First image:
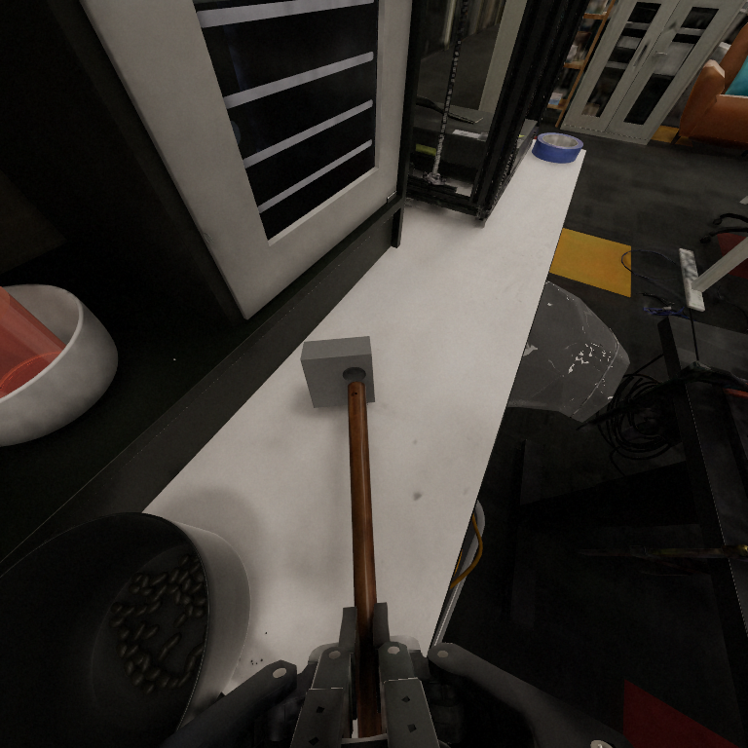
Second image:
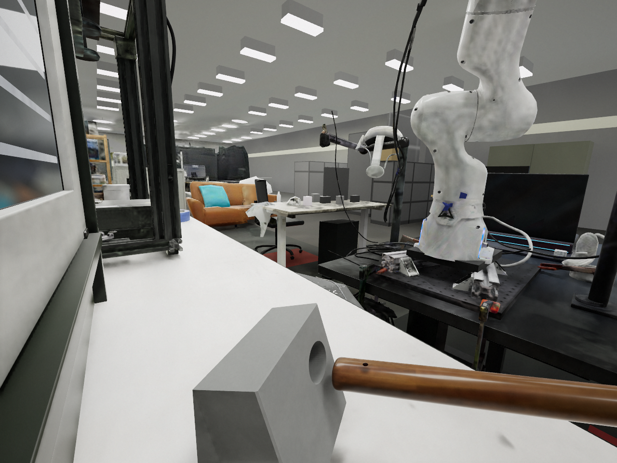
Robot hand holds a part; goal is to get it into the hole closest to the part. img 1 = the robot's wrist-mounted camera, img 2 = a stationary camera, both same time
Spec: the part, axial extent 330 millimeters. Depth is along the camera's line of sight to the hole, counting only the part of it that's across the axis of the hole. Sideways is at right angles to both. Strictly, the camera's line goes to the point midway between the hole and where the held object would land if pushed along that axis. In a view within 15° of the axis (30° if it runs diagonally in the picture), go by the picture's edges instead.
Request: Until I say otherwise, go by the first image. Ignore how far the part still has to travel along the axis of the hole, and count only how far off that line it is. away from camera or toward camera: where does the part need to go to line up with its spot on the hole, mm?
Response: toward camera, 7 mm
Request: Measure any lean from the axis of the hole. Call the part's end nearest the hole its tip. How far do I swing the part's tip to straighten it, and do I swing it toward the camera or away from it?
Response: 7.2°, away from the camera
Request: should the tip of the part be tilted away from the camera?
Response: yes
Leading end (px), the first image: x=356, y=384
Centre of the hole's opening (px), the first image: x=354, y=374
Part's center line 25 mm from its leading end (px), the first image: x=357, y=406
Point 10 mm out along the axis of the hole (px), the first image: x=354, y=381
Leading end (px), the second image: x=334, y=372
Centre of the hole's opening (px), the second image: x=318, y=361
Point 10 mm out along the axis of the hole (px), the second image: x=337, y=361
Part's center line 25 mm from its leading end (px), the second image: x=388, y=379
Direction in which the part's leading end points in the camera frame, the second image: [-0.92, 0.08, 0.38]
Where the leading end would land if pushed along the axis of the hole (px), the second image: x=322, y=372
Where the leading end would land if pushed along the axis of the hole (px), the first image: x=356, y=380
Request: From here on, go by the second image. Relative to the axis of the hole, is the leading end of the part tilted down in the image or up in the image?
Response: Up
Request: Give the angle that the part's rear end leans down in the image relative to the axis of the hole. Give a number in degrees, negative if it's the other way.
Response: 6.1
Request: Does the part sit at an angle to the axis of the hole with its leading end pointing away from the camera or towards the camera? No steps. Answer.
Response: Towards
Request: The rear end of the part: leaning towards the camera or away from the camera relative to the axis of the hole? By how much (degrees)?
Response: 3.9° away
